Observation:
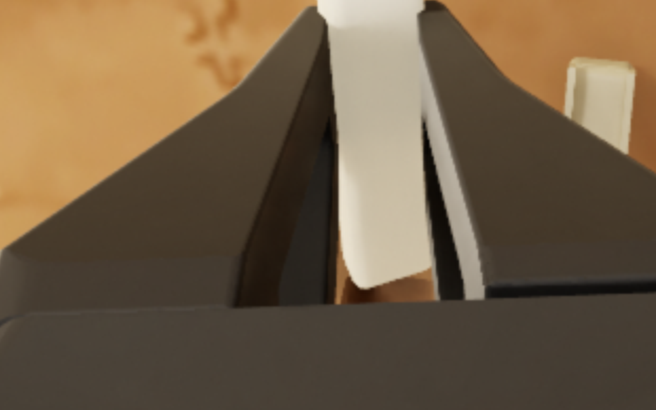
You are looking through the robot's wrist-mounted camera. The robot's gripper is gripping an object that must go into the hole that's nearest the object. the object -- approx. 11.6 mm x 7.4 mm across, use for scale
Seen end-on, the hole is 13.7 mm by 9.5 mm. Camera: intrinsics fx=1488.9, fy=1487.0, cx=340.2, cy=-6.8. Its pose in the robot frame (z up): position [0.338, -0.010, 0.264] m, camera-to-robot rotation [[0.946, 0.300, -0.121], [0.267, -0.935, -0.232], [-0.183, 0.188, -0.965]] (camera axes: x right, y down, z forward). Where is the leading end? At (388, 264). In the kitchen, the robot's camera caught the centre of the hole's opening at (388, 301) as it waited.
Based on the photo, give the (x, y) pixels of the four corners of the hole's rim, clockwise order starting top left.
(348, 269), (439, 281), (430, 335), (335, 322)
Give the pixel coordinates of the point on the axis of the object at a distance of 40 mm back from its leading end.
(374, 55)
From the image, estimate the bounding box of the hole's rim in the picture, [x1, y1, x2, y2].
[335, 269, 439, 335]
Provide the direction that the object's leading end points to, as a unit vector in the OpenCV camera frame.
[0.07, 0.75, 0.66]
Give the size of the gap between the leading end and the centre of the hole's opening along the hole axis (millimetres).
13.2 mm
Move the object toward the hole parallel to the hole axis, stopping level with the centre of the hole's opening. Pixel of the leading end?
(390, 320)
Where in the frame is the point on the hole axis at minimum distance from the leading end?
(386, 244)
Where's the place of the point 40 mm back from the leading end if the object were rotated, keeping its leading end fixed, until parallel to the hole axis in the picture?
(381, 58)
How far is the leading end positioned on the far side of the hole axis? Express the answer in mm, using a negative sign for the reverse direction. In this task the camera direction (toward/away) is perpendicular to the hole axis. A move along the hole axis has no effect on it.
-3.4
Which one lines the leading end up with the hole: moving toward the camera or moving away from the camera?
Away
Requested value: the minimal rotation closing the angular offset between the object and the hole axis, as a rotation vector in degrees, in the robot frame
[0, 1, -1]
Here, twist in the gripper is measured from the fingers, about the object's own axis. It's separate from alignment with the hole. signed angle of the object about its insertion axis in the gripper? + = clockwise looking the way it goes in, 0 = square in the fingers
-18°
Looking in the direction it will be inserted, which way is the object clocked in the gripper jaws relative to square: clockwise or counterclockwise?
Counterclockwise
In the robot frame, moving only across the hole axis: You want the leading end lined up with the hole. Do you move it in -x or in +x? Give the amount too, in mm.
-x, 1.2 mm
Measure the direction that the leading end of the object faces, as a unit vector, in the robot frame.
[0.21, -0.83, -0.51]
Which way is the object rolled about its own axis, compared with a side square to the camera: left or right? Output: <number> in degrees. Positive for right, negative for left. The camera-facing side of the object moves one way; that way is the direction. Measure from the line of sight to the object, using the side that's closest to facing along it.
16
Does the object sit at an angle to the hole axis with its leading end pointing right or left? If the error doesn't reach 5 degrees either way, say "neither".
neither
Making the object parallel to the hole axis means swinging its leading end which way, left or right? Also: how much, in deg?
Left, 1 degree
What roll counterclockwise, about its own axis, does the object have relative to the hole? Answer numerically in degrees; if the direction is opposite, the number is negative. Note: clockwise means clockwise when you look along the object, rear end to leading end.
29
